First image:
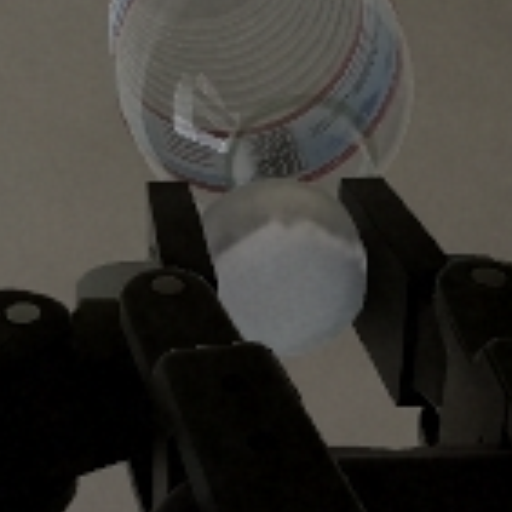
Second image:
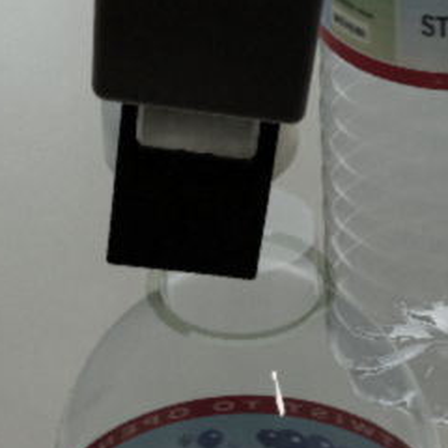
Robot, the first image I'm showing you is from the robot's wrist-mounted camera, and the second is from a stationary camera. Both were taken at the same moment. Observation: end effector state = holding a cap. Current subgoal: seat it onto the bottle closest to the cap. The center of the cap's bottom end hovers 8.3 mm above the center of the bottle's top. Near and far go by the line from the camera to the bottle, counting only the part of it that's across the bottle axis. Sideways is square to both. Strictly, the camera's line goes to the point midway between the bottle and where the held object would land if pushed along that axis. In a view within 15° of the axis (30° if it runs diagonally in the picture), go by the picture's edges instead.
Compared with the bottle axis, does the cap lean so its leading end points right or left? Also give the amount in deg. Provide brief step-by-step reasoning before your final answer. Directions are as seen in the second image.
Leading end at [200, 147]
10 mm back along its center line: [197, 90]
If it were straight, that would be at [198, 89]
The difference has a component of 1.0 px left
At about 7.01 px/mm, that's 1.0 / 7.01 = 0.1 mm
Its rear end leans asin(0.1 / 10) = 1° that way, so its leading end points right
Final answer: 1° right
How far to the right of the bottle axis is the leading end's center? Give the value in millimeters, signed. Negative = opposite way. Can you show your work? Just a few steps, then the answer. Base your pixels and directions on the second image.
Leading end at [200, 147], bottle at [239, 228]
Gap along the axis ≈ 8.3 mm
Pushed straight on, it lands at [202, 193]
Its miss has a component of 36.0 px left
Scale that way ≈ 6.9 px/mm
Offset = 36.0 / 6.9 = 5.2 mm
Final answer: -5.2
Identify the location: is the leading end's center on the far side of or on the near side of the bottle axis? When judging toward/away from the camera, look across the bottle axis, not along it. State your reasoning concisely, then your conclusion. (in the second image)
The second image: leading end at [200, 147], bottle at [239, 228]
The first image: leading end at [269, 251], bottle at [312, 194]
Let g be the gap along the axis, d the offset away from the second image's camera, and s the offset to the right in the second image
s ≈ -5.2 mm
In the second image it looks 11.9 mm out along the axis: 0.81 g + 0.59 d = 11.9
In the first image it looks -10.2 mm across the axis (right is positive): -0.94 d + 0.34 s = -10.2
Solving: g = 8.2 mm, d = 9.0 mm
Final answer: Far side
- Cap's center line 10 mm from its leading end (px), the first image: [281, 286]
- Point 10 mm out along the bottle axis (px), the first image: [325, 224]
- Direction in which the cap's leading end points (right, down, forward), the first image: [-0.03, -0.47, 0.88]
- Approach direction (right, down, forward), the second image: [0.08, 0.81, 0.58]
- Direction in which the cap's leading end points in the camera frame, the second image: [0.10, 0.80, 0.59]
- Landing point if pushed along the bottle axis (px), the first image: [261, 225]
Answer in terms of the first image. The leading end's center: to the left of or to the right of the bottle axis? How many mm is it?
10.0 mm left
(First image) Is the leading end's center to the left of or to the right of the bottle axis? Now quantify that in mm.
10.0 mm left
